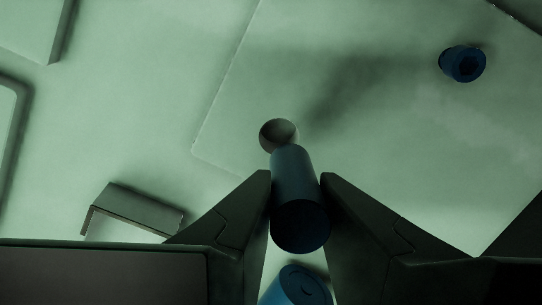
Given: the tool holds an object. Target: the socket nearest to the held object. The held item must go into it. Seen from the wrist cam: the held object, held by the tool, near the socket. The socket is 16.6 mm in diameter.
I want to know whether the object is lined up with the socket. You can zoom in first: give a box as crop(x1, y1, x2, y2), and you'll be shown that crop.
crop(200, 55, 450, 305)
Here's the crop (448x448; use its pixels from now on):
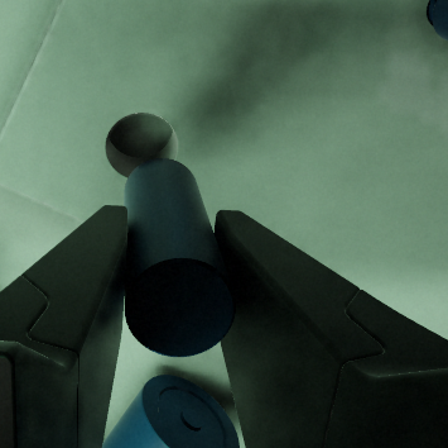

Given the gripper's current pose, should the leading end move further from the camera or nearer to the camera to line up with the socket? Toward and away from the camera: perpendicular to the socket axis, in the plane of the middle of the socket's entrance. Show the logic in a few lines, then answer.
Leading end at (160, 192), socket at (141, 147)
Gap along the axis ≈ 17.1 mm
Pushed straight in, it lands at (156, 161)
Its miss has a component of 15.5 px further from the camera
Scale that way ≈ 3.93 px/mm
Offset = 15.5 / 3.93 = 3.9 mm
So: Nearer

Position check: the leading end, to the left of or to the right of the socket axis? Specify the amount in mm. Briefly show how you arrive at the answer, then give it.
Leading end at (160, 192), socket at (141, 147)
Gap along the axis ≈ 17.1 mm
Pushed straight in, it lands at (156, 161)
Its miss has a component of 13.2 px to the right
Scale that way ≈ 4.24 px/mm
Offset = 13.2 / 4.24 = 3.1 mm
So: 3.1 mm right

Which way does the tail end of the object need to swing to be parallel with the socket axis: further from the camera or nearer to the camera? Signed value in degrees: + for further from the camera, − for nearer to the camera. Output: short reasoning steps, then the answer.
Leading end at (160, 192)
30 mm back along its center line: (170, 252)
If it were straight, that would be at (171, 270)
The difference has a component of 16.7 px nearer to the camera
At about 5.06 px/mm, that's 16.7 / 5.06 = 3.3 mm
Its tail end leans asin(3.3 / 30) = 6° that way, so its leading end points further from the camera
So: +6

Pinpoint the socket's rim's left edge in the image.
(105, 151)

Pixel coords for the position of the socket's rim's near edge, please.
(137, 113)

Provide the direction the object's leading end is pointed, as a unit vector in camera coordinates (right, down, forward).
[-0.01, -0.31, 0.95]

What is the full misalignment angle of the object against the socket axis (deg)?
6
